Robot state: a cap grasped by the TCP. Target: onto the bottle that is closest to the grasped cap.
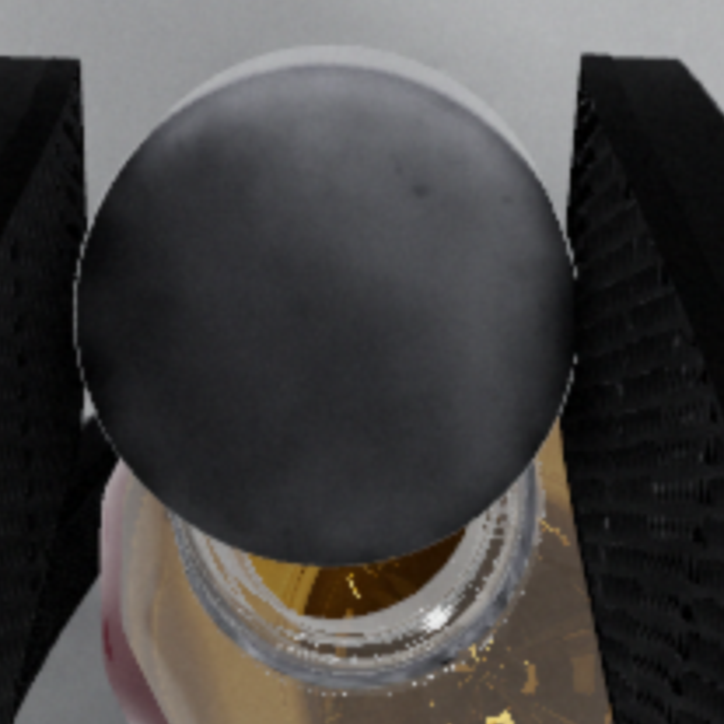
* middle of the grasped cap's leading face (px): [331, 275]
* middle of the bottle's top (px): [335, 458]
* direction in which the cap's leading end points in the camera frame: [0.04, -0.01, 1.00]
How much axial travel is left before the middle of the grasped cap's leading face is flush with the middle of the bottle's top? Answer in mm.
Hard to tell when looking along the axis: roughly 17 to 33 mm. A side view would help.
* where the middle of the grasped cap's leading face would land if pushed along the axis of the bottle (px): [370, 358]
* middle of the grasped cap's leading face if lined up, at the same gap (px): [289, 392]
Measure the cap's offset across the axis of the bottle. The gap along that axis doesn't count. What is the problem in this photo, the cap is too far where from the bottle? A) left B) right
B
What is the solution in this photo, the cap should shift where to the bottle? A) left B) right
A
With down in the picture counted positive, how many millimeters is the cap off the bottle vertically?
-7.4 mm
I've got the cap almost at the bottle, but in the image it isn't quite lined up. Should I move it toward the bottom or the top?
bottom
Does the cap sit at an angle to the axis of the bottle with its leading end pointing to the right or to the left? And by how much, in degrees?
left, 4°
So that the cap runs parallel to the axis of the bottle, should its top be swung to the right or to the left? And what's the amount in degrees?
left, 4°
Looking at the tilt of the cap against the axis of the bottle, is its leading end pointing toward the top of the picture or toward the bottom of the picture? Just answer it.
up
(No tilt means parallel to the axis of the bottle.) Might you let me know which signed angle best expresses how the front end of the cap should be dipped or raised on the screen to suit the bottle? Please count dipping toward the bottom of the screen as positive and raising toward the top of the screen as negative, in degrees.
+26°
